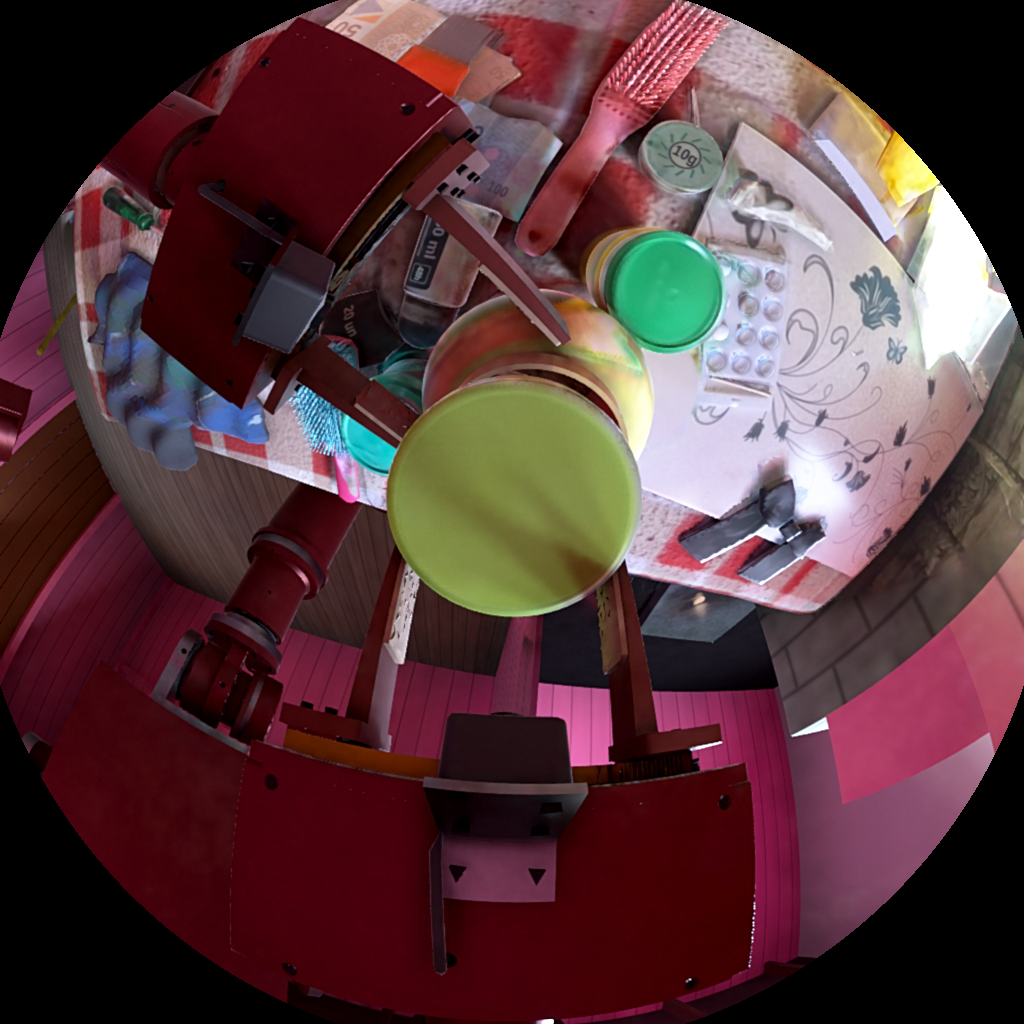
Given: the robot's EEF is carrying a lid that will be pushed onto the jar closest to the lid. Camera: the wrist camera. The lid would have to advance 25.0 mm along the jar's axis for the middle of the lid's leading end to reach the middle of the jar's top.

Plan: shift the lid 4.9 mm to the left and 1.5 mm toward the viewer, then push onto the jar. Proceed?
No. That move goes the wrong way. Tilt the lid's rear end 4 deg to the left and 17 deg away from the viewer, pivoting on its leading end. Shift the lid 4.9 mm to the right and 1.5 mm toward the viewer. Then slide it straight on.

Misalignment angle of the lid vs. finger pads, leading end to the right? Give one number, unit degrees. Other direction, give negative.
0

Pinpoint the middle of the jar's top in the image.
(532, 456)

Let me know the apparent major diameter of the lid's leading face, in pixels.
232

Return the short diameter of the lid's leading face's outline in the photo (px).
216

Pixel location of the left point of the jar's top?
(437, 445)

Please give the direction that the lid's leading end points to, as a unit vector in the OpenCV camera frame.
[0.01, -0.41, 0.91]

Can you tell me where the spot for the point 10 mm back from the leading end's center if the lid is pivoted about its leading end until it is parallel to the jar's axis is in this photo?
(511, 515)

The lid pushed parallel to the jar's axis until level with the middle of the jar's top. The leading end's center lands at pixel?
(520, 457)

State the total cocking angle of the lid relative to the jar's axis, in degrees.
18
